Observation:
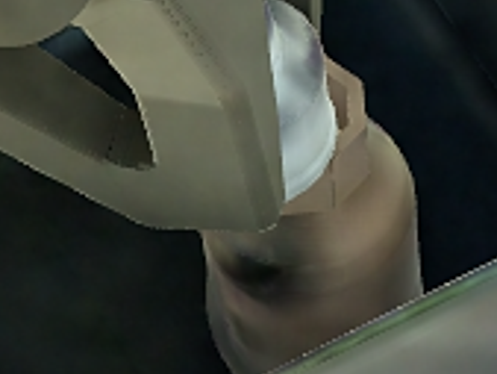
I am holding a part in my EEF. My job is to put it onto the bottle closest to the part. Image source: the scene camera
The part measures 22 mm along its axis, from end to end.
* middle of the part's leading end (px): [243, 136]
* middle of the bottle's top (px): [299, 109]
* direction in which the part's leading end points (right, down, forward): [0.05, 0.54, 0.84]
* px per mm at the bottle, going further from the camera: 9.1
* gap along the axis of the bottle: 2.2 mm
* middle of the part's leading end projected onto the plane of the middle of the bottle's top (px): [244, 150]
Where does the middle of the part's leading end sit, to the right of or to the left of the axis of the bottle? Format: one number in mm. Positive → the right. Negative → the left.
-5.3
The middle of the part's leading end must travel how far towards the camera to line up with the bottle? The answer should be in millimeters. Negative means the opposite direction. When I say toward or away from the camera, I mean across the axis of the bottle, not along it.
-4.1
